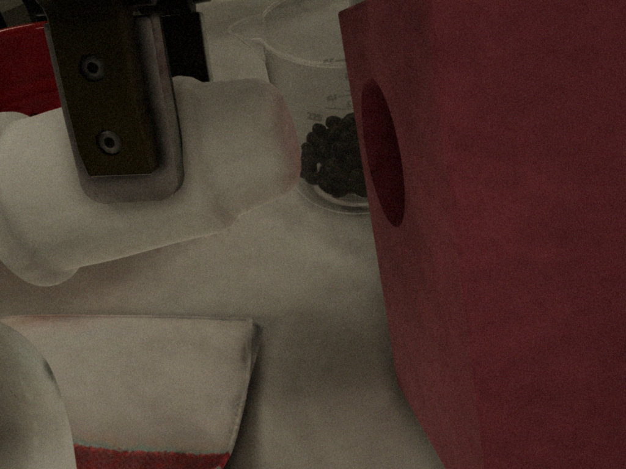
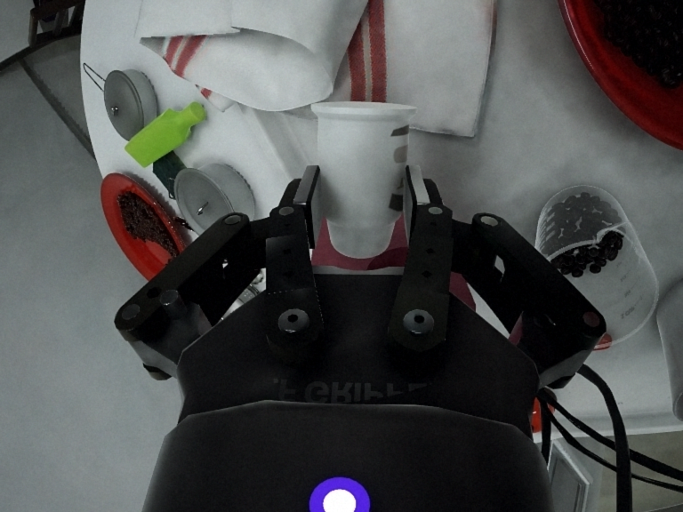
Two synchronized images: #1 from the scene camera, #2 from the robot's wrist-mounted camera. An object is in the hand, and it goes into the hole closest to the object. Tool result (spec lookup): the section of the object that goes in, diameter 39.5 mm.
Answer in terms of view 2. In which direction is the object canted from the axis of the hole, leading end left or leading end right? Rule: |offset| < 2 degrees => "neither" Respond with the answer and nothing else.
left
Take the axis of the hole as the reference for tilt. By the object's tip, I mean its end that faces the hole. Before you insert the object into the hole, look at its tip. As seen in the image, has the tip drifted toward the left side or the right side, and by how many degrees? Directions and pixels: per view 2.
The left side, 14 degrees
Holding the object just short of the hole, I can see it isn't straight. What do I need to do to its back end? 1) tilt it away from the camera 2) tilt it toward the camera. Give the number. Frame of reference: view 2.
2
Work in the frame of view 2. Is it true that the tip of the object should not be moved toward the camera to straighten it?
Yes
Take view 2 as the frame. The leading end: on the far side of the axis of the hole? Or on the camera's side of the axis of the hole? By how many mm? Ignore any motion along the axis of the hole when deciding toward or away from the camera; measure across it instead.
12.7 mm to the camera's side
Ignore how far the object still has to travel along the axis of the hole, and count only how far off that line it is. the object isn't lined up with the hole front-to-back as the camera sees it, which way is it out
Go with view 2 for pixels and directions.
forward, toward the camera
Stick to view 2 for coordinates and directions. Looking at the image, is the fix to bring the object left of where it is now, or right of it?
The fix is to bring it right.
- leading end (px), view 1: (290, 131)
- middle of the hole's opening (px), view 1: (381, 153)
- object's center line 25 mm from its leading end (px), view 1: (194, 157)
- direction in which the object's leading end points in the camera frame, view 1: [0.96, -0.22, -0.16]
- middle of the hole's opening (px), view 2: (402, 267)
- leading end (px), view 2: (359, 249)
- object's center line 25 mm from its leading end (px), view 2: (361, 202)
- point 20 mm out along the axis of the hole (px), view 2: (397, 237)
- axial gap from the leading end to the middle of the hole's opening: 25.8 mm
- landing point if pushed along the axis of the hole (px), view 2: (369, 288)
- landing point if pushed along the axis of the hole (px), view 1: (393, 111)
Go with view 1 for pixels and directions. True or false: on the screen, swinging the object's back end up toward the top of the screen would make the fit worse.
False
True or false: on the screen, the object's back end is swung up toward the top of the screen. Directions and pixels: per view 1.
False
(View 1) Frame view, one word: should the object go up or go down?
down
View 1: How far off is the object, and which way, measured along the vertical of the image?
10.2 mm toward the top
